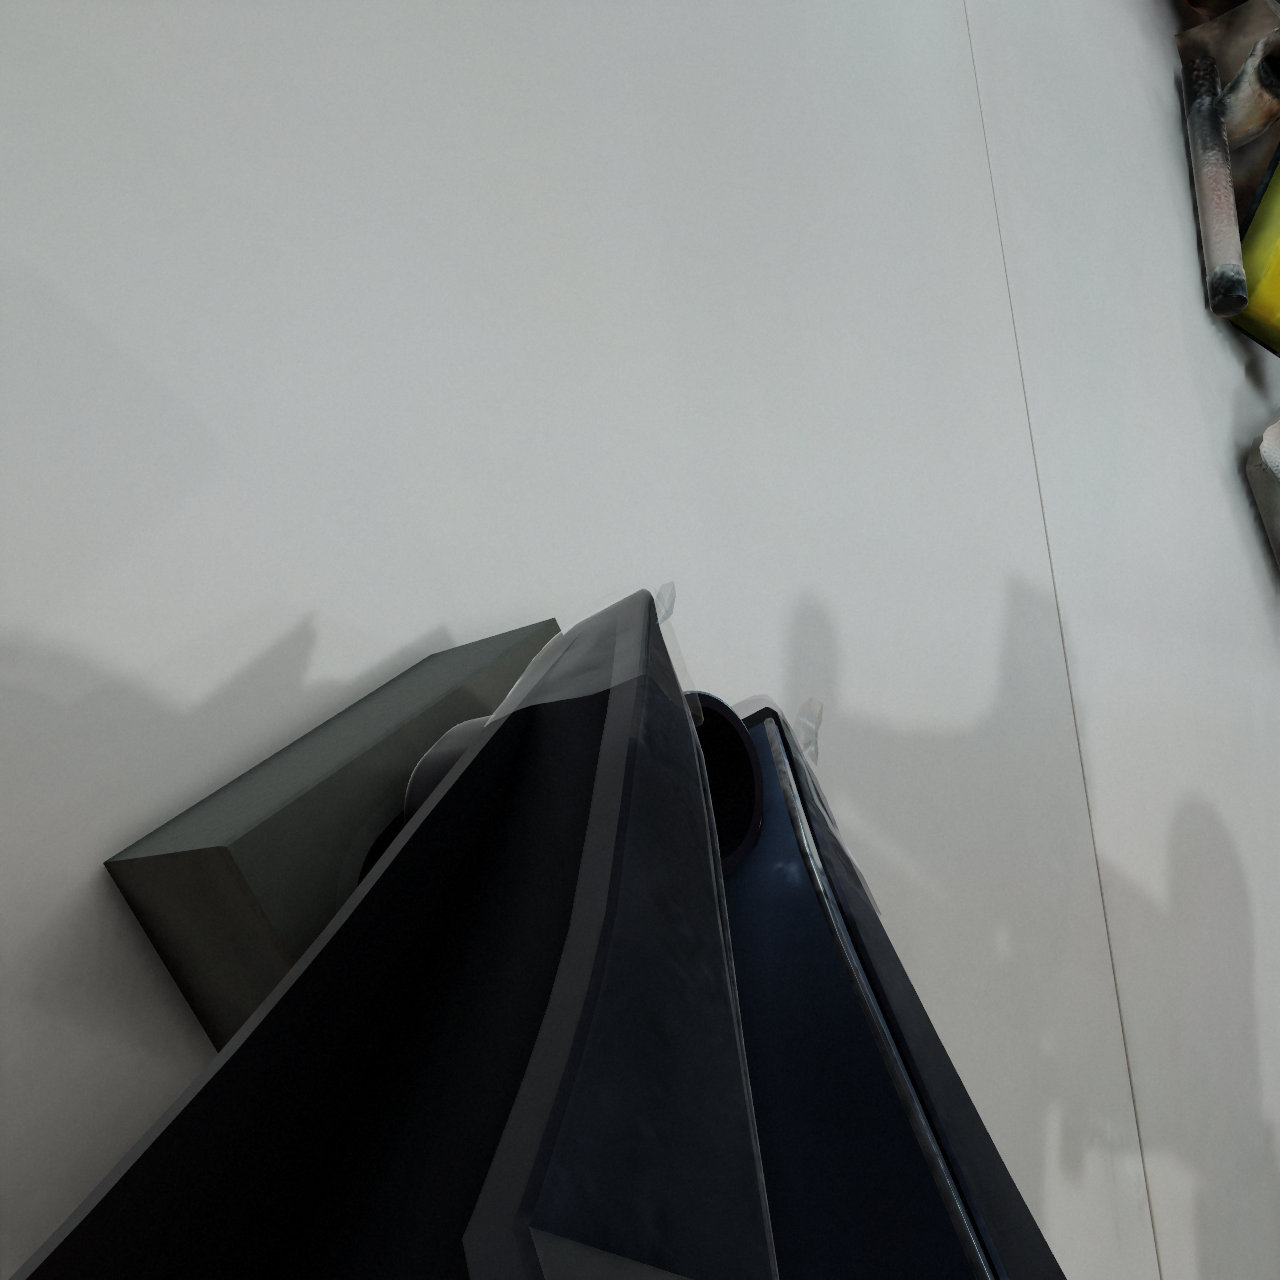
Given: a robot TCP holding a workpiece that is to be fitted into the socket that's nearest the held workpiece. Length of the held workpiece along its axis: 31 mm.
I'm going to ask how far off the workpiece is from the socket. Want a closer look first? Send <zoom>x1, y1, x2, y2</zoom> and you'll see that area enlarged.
<zoom>150, 510, 830, 1190</zoom>
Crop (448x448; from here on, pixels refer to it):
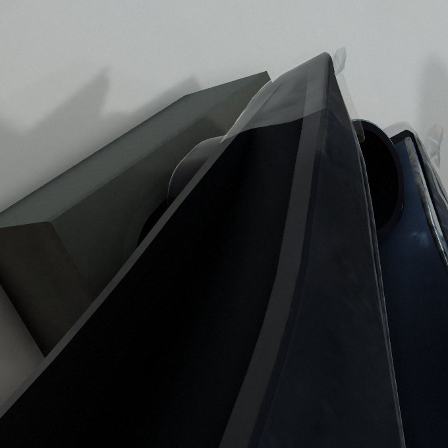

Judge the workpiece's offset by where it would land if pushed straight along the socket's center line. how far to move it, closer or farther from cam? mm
farther, 1 mm

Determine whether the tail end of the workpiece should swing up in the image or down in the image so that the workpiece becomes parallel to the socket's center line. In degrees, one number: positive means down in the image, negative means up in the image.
-0.4

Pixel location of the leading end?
[209, 195]

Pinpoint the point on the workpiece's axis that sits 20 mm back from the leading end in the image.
[305, 182]

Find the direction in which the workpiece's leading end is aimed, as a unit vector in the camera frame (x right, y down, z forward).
[-0.73, 0.18, 0.66]

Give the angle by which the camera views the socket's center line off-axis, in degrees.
36.8

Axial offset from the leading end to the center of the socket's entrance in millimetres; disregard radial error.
7 mm

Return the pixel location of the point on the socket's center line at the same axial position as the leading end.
[217, 249]

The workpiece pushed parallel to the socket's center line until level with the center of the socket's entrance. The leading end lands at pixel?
[181, 199]

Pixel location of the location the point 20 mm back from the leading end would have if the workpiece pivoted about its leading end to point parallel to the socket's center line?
[305, 181]
